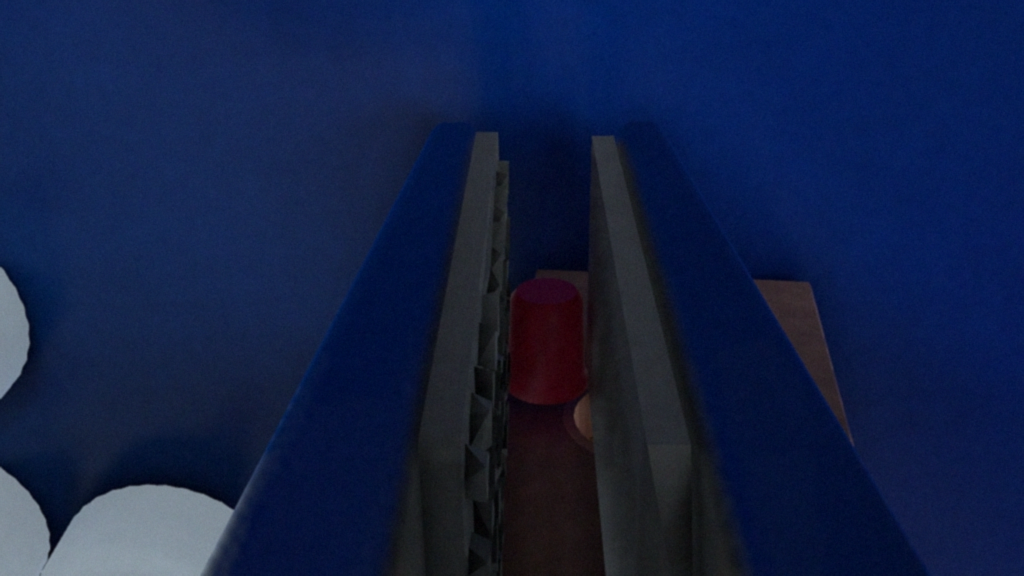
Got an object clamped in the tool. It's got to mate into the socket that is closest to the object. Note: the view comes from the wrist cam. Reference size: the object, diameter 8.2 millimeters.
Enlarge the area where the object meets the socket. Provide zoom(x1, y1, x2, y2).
zoom(300, 130, 740, 570)
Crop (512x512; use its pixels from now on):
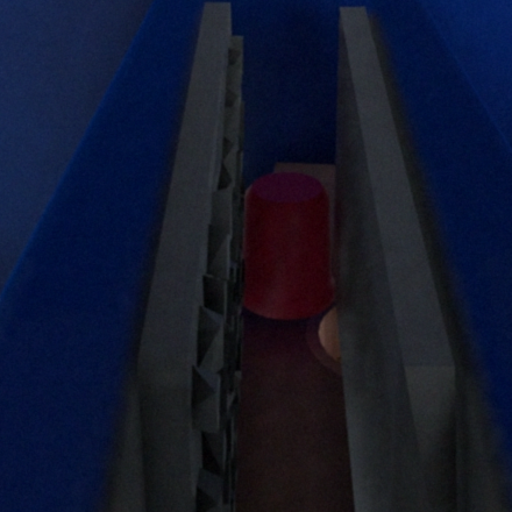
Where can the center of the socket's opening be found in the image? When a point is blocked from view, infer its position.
(386, 333)
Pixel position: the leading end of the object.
(286, 293)
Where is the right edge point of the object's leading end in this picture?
(335, 295)
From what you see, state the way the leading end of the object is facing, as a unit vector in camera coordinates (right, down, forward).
[0.01, 0.90, 0.43]
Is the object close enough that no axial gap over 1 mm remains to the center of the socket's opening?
no
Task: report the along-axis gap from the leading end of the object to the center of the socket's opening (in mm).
4.3
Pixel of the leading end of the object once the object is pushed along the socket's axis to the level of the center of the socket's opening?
(286, 334)
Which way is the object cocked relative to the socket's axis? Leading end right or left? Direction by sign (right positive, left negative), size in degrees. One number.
0
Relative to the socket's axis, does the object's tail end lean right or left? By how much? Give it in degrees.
0°
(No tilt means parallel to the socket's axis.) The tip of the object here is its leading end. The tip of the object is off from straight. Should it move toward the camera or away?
away
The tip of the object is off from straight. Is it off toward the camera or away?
toward
